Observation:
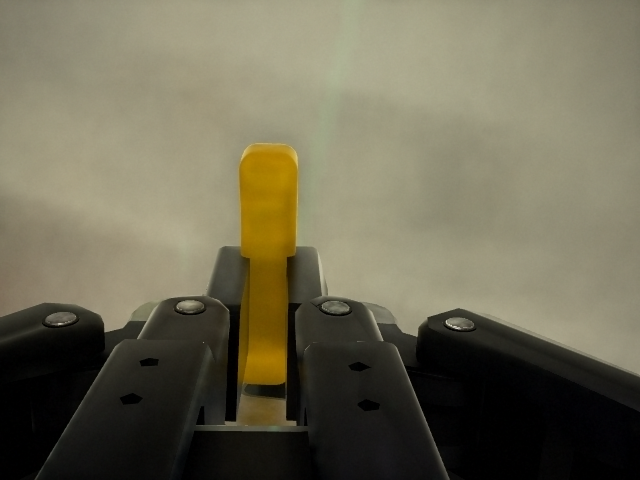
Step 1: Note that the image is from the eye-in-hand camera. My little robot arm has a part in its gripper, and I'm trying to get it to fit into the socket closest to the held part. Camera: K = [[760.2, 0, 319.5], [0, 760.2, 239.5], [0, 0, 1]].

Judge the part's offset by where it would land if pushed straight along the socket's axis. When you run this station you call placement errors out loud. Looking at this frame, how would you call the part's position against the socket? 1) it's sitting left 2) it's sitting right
1

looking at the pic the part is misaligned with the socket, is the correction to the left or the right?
to the right

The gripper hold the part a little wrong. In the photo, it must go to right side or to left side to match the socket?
Right side

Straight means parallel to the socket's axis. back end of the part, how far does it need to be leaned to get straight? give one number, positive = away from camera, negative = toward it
+11°

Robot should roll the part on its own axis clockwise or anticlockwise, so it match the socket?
clockwise

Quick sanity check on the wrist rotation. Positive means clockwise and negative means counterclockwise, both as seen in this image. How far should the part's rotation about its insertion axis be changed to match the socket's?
11°

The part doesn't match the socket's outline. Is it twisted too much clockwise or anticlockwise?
anticlockwise

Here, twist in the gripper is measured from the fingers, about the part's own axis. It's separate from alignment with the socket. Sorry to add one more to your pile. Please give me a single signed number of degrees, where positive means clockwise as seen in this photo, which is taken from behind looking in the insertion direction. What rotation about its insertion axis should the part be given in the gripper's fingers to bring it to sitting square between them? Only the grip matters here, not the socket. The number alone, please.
-3

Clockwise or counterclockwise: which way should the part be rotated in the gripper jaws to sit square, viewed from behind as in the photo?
Counterclockwise
